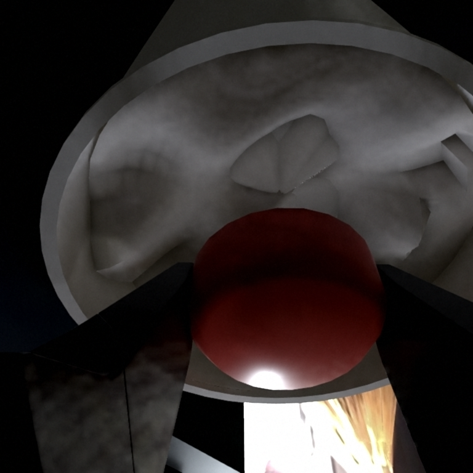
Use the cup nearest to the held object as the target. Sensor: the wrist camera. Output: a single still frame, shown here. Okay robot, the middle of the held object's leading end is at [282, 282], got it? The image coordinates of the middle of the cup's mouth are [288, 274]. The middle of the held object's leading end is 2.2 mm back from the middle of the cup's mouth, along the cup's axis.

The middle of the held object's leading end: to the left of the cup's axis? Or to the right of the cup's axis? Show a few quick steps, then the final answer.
Leading end at [282, 282], cup at [288, 274]
Gap along the axis ≈ 2.2 mm
Pushed straight in, it lands at [281, 275]
Its miss has a component of 6.5 px to the left
Scale that way ≈ 4.31 px/mm
Offset = 6.5 / 4.31 = 1.5 mm
Answer: Left
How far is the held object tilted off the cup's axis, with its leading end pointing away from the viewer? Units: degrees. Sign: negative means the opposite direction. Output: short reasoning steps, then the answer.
If it were straight, the held object would be seen about 46° from end-on
It's seen about 44° from end-on
Its back end leans 46 - 44 = 2° toward the viewer, so its leading end points away from the viewer
Answer: 2
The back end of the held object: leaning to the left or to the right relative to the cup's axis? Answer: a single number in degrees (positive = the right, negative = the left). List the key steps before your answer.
Leading end at [282, 282]
10 mm back along its center line: [286, 314]
If it were straight, that would be at [285, 315]
The difference has a component of 0.4 px to the right
At about 4.69 px/mm, that's 0.4 / 4.69 = 0.1 mm
Its back end leans asin(0.1 / 10) = 1° that way, so its leading end points to the left
Answer: 1
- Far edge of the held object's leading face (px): [289, 340]
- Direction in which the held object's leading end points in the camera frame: [0.00, -0.62, 0.78]
